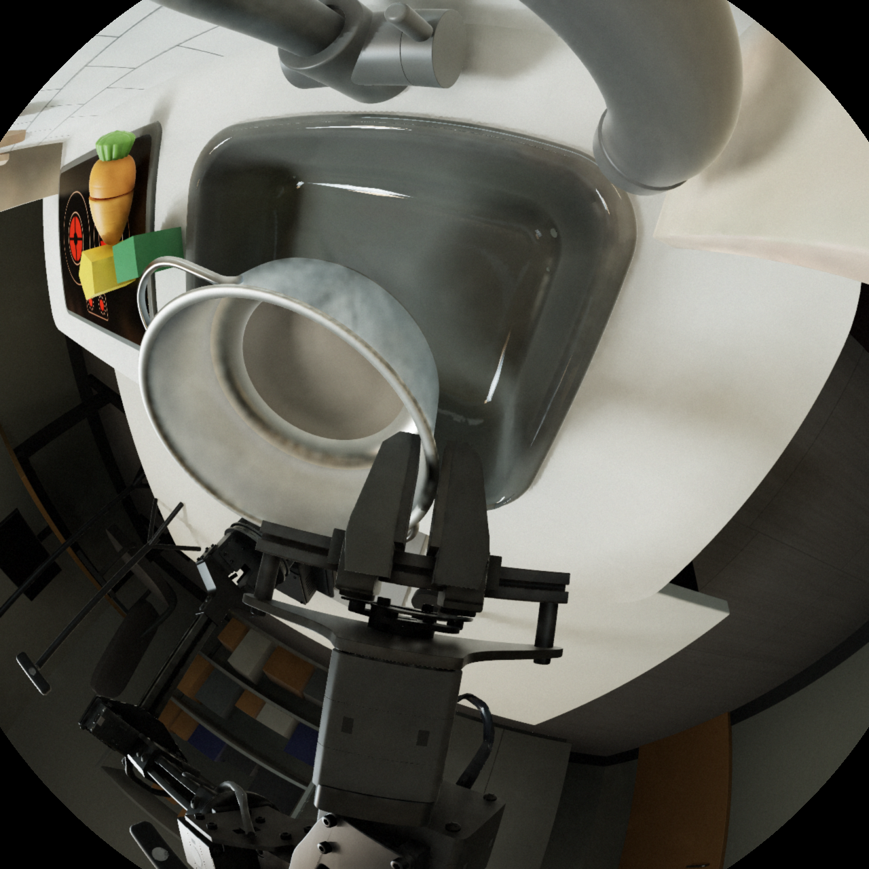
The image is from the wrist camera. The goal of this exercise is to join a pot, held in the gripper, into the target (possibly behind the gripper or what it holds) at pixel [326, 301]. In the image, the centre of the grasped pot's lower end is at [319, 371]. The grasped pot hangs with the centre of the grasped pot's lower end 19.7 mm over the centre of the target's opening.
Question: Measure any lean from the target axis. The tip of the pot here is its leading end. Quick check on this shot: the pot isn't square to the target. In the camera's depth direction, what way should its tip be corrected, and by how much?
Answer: Toward the camera, 5.6°

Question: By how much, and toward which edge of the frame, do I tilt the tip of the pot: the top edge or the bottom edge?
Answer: 14.1° toward the bottom edge

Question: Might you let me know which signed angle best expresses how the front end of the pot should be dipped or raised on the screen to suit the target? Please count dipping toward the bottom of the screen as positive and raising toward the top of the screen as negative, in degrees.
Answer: +14.1°
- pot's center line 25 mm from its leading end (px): [296, 405]
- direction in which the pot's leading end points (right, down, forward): [0.14, -0.67, 0.73]
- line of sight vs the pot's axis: 41.0 deg
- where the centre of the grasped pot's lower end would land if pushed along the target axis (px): [342, 357]
